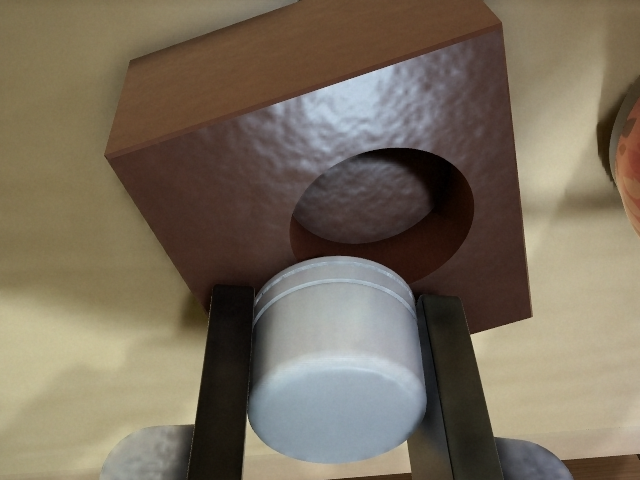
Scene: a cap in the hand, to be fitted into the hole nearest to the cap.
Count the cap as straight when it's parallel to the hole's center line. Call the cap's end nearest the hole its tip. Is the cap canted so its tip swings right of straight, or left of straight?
Right
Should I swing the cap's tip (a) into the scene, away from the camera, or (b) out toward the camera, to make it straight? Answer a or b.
b
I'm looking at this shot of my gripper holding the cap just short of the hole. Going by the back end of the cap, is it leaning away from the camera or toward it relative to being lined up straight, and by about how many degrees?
Toward the camera, 2°
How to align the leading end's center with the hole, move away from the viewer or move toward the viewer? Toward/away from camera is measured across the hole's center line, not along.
toward
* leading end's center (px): [333, 315]
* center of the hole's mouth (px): [382, 227]
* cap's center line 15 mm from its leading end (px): [337, 378]
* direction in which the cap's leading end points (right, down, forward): [-0.03, -0.63, 0.78]
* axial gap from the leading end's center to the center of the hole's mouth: 0.1 cm
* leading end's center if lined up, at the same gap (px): [384, 232]
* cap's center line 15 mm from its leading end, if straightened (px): [344, 379]
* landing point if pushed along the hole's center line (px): [332, 310]
